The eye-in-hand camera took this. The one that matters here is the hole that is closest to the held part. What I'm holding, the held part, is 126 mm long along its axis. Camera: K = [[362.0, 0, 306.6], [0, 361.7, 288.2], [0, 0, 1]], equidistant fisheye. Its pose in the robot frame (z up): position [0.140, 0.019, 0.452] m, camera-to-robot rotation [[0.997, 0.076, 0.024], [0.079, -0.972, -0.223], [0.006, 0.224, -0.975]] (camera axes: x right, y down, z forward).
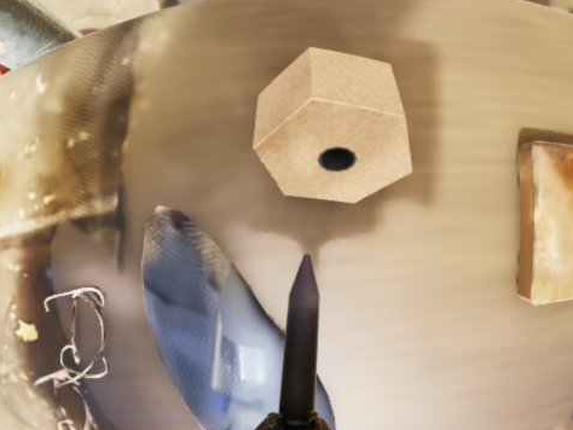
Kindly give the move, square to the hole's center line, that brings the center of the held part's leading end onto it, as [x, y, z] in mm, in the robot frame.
[10.1, 4.0, 4.7]
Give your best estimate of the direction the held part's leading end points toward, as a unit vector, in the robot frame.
[0.00, 0.86, -0.50]
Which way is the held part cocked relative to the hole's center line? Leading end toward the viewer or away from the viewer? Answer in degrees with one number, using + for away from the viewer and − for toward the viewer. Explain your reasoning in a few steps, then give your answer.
If it were straight, the held part would be seen about 64° from end-on
It's seen about 67° from end-on
Its tail end leans 67 - 64 = 3° away from the viewer, so its leading end points toward the viewer
So: -3
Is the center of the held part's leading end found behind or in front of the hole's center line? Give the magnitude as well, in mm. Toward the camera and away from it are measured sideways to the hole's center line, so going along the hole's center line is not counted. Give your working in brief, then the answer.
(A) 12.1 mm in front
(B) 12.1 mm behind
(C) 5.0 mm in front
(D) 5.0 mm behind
Leading end at (306, 255), hole at (337, 159)
Gap along the axis ≈ 32.5 mm
Pushed straight in, it lands at (305, 170)
Its miss has a component of 9.4 px away from the viewer
Scale that way ≈ 1.88 px/mm
Offset = 9.4 / 1.88 = 5.0 mm
So: D
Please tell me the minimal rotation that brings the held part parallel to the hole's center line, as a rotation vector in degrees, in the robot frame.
[-3, 2, 4]
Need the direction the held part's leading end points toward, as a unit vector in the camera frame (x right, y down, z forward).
[0.06, -0.95, 0.30]
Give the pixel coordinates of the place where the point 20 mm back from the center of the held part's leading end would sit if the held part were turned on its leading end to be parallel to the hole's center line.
(307, 319)
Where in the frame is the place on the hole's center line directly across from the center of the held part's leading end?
(343, 246)
